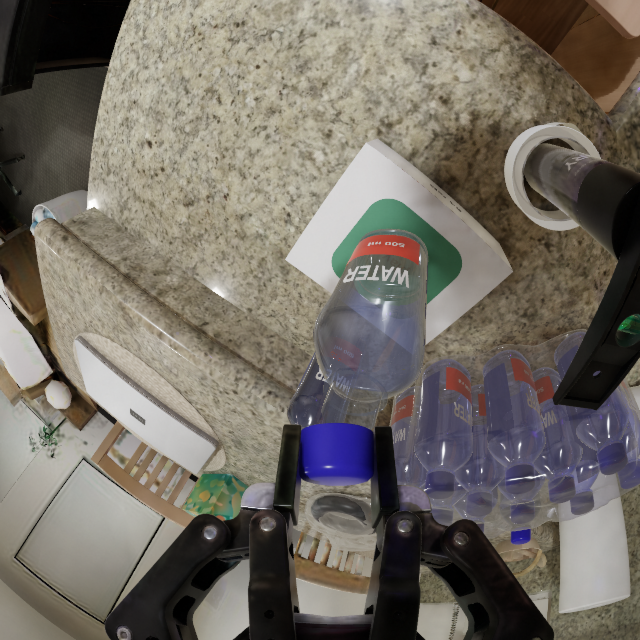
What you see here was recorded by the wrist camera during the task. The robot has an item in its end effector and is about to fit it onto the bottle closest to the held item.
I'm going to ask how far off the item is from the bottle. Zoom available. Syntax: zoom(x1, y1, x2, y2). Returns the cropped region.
zoom(230, 360, 410, 540)
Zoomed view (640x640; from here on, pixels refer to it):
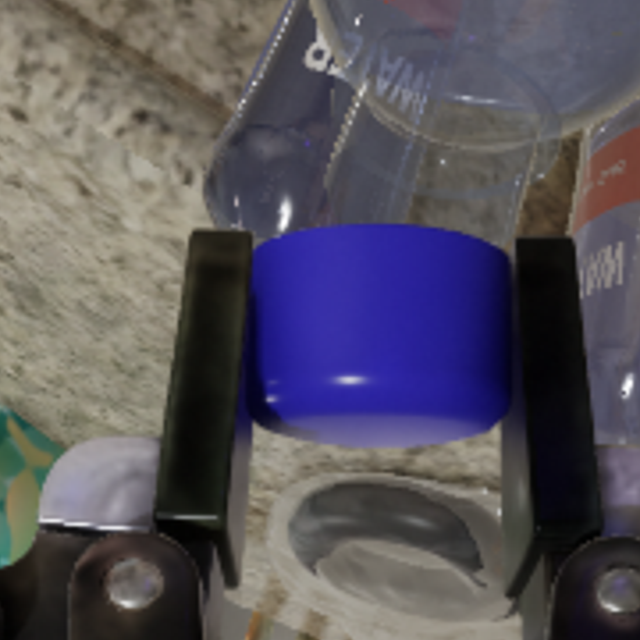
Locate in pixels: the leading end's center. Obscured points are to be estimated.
(378, 266)
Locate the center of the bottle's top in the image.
(417, 206)
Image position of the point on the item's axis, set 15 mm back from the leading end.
(376, 390)
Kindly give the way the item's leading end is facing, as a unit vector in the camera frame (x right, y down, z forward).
[0.04, -0.78, 0.62]
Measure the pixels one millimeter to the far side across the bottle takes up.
4.5
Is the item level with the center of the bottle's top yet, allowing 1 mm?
no
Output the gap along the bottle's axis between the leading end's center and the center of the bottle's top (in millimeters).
12.7
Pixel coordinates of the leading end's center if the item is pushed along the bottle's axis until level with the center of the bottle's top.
(406, 185)
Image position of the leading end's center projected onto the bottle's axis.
(391, 287)
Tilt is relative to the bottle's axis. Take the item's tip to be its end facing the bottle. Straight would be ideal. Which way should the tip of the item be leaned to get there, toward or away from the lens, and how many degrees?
Away from the lens, 13°
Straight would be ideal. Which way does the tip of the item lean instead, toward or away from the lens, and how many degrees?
Toward the lens, 13°
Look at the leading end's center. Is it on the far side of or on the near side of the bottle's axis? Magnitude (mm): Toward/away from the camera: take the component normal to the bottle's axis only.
3.6 mm to the near side
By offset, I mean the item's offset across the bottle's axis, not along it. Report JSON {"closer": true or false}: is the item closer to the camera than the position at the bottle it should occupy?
{"closer": true}
